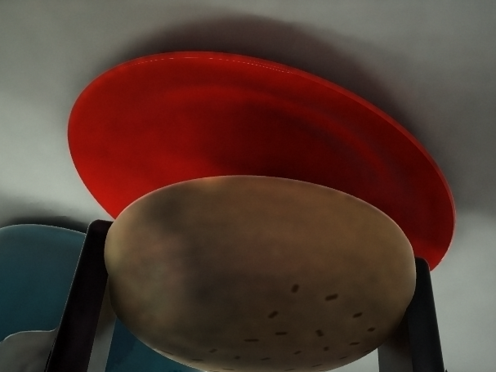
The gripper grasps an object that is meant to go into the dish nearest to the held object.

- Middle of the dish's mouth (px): (246, 201)
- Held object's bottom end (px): (259, 254)
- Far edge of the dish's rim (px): (226, 271)
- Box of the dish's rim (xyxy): [87, 75, 421, 284]
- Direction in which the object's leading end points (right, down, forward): [0.07, -0.83, 0.55]
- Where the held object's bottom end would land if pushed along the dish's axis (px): (278, 192)
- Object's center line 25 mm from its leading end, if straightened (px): (228, 357)
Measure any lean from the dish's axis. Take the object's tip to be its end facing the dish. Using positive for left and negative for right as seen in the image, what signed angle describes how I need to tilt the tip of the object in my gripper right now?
-12°
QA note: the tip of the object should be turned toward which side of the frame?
Right
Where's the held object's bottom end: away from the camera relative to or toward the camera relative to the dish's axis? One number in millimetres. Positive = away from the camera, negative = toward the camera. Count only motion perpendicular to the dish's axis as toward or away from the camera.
-8.2
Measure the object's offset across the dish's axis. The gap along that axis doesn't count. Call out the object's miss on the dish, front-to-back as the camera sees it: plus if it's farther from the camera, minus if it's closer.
-8.2 mm
